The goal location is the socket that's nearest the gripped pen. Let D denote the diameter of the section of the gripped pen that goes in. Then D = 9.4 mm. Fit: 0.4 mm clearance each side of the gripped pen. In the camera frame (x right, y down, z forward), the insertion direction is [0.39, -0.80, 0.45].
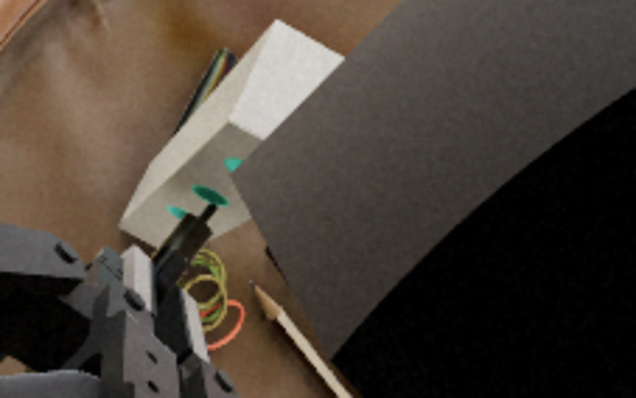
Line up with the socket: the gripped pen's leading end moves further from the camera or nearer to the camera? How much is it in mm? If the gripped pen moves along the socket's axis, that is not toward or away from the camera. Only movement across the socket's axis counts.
Unclear from this view: probably between 4.0 mm nearer and 8.0 mm further. A closer look or another angle would help.
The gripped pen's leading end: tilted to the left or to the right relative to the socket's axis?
Right
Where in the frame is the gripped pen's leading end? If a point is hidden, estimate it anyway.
(215, 203)
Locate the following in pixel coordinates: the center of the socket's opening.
(210, 195)
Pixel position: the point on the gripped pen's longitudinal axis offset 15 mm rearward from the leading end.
(182, 245)
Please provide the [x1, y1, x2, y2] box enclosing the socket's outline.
[193, 186, 226, 204]
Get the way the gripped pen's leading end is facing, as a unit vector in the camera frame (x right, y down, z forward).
[0.59, -0.69, 0.42]
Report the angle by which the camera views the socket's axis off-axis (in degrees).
72
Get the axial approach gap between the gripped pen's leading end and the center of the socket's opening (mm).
1.9
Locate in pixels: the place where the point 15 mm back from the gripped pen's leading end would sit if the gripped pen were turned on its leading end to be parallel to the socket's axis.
(193, 252)
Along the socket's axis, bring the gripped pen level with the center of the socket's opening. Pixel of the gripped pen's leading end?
(218, 197)
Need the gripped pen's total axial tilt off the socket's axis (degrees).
13
